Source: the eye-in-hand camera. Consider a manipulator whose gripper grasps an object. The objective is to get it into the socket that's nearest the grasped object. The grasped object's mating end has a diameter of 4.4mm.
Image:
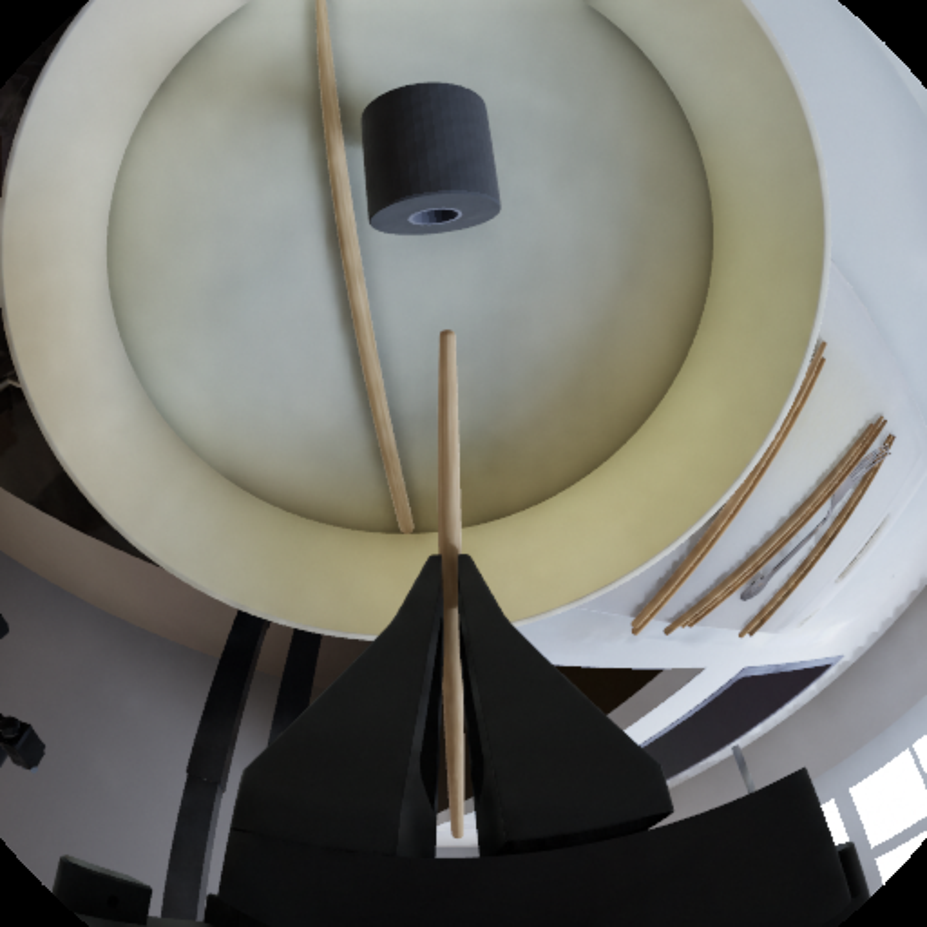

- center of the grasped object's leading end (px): (447, 329)
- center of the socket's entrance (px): (435, 216)
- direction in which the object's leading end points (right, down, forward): [0.00, -0.96, -0.28]
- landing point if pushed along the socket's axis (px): (434, 219)
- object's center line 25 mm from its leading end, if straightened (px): (459, 435)

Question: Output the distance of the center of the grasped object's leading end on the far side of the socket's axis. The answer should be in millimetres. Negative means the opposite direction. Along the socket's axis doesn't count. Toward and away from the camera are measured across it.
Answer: 2

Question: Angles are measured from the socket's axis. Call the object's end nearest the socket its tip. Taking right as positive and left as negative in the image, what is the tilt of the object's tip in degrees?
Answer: 6°
